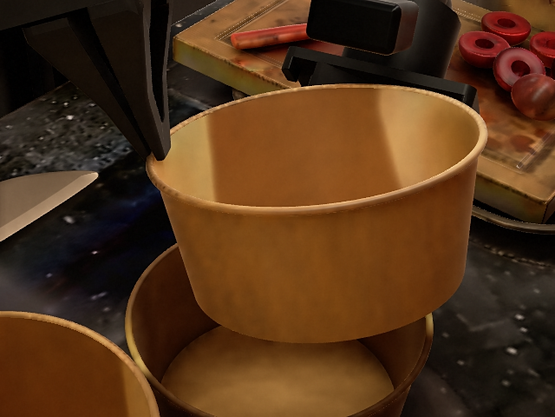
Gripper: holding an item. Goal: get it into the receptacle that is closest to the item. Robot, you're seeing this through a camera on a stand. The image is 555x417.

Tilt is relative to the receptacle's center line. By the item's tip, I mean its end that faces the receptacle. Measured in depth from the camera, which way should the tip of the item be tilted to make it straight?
Away from the camera
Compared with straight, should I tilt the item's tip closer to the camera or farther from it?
Farther from the camera.
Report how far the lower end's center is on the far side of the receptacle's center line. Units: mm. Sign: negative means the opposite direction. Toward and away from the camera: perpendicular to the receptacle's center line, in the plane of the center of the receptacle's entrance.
-2.4
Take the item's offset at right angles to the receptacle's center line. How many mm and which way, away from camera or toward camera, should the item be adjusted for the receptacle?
2.4 mm away from the camera.
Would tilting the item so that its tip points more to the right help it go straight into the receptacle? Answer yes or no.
no
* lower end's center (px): [327, 270]
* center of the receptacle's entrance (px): [279, 311]
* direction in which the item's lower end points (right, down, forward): [0.11, 0.90, 0.41]
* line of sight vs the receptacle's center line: 46.4°
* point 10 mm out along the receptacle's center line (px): [280, 295]
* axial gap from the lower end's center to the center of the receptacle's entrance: 28.4 mm
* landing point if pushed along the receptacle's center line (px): [324, 317]
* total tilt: 15.4°
